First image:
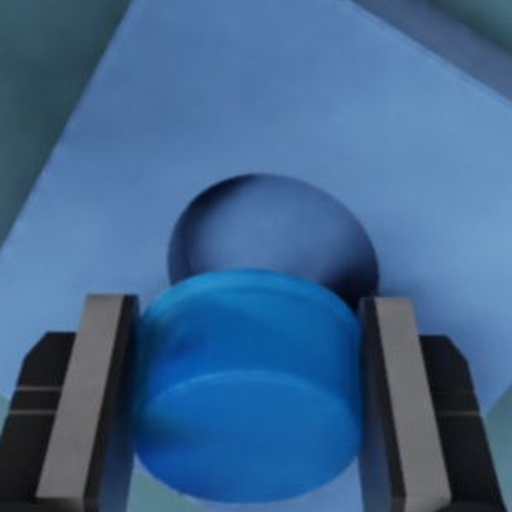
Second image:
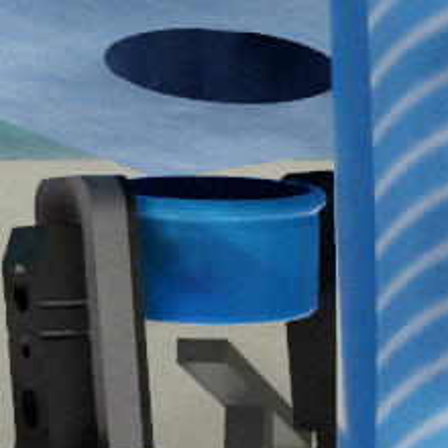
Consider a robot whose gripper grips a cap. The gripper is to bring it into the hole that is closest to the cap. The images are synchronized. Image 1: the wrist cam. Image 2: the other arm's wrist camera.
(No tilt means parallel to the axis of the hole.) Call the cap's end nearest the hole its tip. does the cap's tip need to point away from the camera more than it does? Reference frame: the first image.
yes

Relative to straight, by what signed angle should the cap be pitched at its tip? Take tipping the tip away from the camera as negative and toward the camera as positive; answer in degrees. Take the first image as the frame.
-14.7°

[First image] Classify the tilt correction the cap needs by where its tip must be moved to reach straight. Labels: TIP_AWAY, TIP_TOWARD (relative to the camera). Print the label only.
TIP_AWAY

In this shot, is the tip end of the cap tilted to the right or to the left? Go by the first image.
It's tilted to the left.

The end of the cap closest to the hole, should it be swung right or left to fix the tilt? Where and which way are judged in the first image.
It should be swung right.

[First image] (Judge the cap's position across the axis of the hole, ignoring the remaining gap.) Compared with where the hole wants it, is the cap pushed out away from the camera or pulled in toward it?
Pushed out

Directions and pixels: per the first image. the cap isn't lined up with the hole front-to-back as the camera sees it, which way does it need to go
forward, toward the camera

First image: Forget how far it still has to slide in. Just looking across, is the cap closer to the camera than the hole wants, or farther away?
farther away
